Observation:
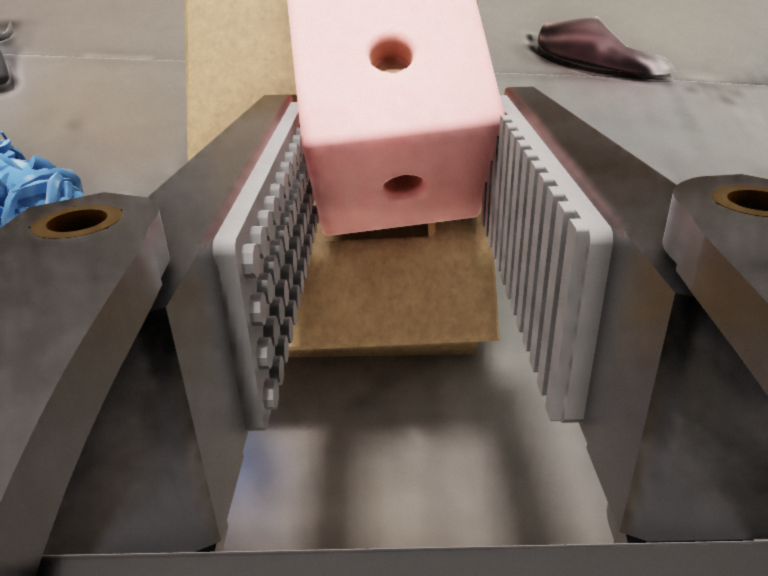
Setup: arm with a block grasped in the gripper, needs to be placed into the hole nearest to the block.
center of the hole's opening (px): x=356, y=165
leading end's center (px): x=391, y=161
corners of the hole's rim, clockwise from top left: x=278, y=95, x=427, y=88, x=435, y=236, x=282, y=243
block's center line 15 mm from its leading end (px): x=391, y=112
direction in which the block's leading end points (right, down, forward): [0.01, 0.36, 0.93]
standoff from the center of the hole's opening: 4.3 mm
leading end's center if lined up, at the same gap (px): x=355, y=158
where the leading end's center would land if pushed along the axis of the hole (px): x=391, y=167
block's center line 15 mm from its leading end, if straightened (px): x=392, y=135

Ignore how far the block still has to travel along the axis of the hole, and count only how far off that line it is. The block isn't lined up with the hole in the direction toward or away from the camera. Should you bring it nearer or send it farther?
Farther

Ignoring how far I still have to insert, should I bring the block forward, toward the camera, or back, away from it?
I should bring it back.

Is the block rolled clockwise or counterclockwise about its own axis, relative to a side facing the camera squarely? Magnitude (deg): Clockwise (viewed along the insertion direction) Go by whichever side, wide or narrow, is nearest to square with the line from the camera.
7.8° counterclockwise

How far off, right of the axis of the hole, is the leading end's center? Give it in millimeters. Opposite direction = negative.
7.0

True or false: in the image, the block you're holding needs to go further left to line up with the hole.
True

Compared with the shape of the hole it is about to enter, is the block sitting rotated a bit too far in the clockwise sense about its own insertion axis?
No

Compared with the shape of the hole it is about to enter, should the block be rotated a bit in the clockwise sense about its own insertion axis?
Yes

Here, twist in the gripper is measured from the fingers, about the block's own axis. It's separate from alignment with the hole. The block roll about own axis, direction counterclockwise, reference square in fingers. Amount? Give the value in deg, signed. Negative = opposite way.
6.6

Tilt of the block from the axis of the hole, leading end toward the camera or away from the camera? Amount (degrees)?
16.1° toward

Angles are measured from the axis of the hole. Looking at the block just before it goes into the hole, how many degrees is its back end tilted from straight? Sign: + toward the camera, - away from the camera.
-16.1°
